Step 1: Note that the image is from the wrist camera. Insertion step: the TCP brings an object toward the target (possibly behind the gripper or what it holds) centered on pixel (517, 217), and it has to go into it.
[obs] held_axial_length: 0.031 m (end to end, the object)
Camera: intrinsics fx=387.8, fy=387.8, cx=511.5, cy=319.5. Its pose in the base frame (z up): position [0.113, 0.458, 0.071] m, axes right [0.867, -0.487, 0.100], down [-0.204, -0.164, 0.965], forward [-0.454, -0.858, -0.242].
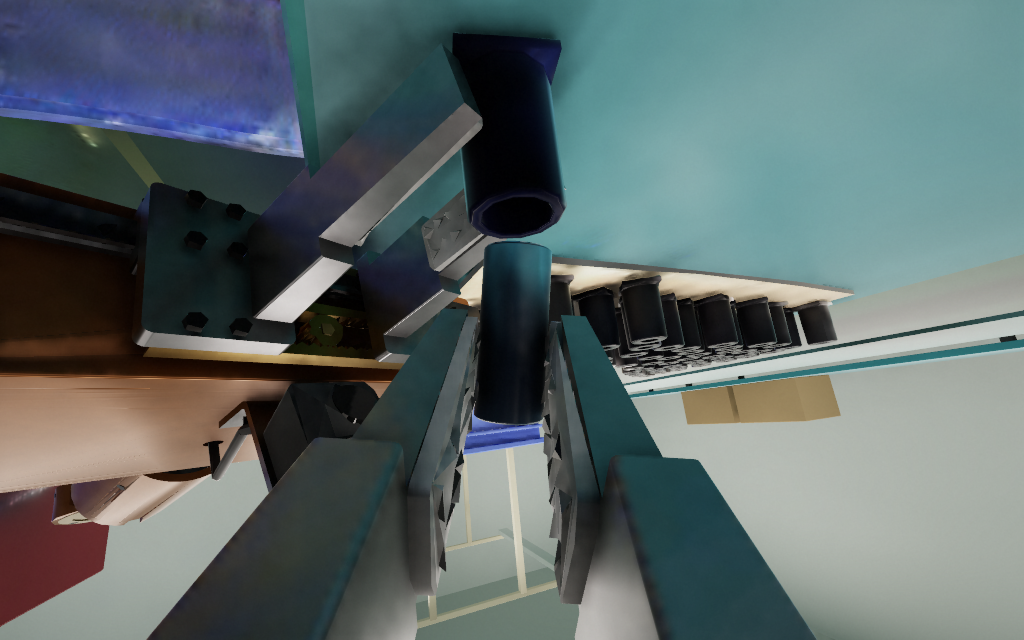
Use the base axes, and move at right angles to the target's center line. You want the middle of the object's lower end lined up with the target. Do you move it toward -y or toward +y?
-y
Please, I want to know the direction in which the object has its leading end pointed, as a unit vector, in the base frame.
[0.23, 0.09, -0.97]
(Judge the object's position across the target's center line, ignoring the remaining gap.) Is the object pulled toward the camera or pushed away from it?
pulled
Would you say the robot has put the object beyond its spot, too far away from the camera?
No
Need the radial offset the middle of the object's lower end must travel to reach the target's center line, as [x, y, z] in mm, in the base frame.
[-0.1, -1.2, 0.0]
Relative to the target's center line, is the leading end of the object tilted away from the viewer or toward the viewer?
toward
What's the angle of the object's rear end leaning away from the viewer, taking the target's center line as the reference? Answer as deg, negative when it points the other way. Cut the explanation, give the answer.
10
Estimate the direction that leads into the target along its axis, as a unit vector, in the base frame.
[0.00, 0.00, -1.00]
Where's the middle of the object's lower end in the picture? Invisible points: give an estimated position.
(518, 249)
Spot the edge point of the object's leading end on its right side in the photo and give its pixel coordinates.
(552, 250)
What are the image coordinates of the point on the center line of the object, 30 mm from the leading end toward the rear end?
(508, 412)
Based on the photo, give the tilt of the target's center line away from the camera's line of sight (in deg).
61 degrees
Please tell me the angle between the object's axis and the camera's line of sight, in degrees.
76 degrees
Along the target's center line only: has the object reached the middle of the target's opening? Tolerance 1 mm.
no
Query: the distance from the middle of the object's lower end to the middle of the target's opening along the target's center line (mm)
7.0 mm
